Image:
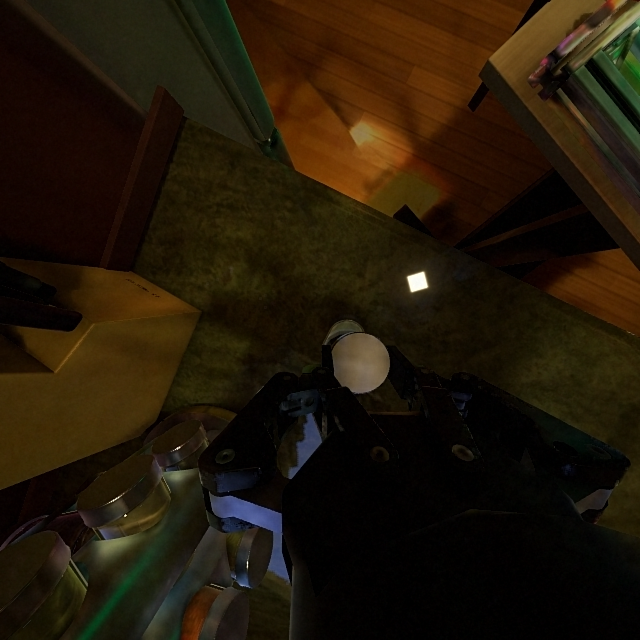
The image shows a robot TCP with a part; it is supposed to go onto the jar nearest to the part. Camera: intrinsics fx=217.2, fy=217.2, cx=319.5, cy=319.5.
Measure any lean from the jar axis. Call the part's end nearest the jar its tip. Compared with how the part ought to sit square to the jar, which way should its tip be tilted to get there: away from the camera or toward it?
Toward it

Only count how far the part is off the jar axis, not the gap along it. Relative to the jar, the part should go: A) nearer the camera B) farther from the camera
A

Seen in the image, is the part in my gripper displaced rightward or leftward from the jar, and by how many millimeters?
Rightward, 8.6 mm

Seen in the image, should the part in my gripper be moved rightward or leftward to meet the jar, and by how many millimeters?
Leftward, 8.6 mm

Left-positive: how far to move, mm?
8.6 mm

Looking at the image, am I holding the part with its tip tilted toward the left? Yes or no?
Yes
